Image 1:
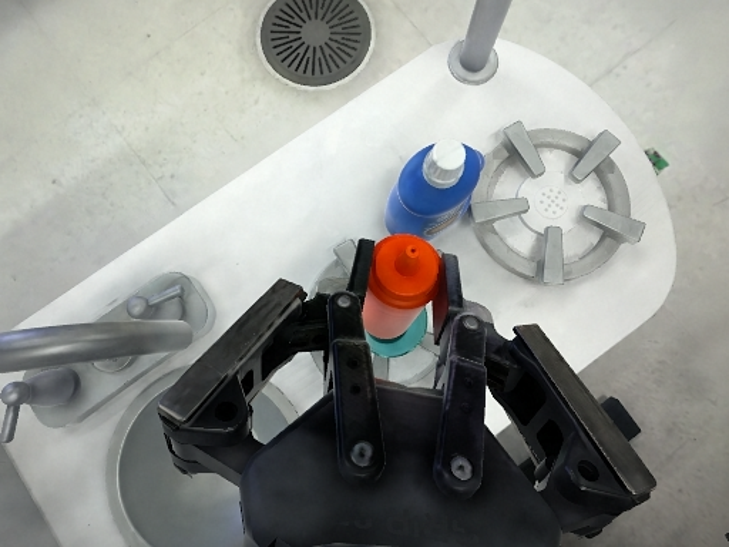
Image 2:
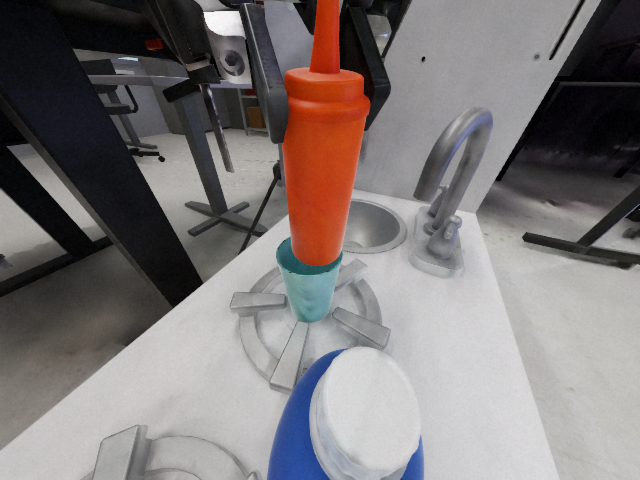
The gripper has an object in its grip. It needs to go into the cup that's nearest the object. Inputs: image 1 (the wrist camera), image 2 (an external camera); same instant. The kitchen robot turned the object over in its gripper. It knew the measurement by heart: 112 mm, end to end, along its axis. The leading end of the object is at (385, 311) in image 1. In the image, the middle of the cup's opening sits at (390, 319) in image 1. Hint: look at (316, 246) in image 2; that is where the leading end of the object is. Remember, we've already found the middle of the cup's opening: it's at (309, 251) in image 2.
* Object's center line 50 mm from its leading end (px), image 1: (394, 291)
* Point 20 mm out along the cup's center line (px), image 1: (391, 318)
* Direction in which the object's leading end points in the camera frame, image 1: [-0.05, 0.30, 0.95]
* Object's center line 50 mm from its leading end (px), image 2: (319, 182)
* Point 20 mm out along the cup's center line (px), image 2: (309, 228)
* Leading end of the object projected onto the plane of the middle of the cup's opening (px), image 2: (316, 253)
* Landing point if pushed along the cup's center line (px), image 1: (385, 312)

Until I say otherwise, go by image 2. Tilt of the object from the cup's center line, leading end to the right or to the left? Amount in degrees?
Left, 1°

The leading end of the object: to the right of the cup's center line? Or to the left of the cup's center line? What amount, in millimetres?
Right, 5.1 mm

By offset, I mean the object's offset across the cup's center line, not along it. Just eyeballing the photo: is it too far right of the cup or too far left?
It's too far right.

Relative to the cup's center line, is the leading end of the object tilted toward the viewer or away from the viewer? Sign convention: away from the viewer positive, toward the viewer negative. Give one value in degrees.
10

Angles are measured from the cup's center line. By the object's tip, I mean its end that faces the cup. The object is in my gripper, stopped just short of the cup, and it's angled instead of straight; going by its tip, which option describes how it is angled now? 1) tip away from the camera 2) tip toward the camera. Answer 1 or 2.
1
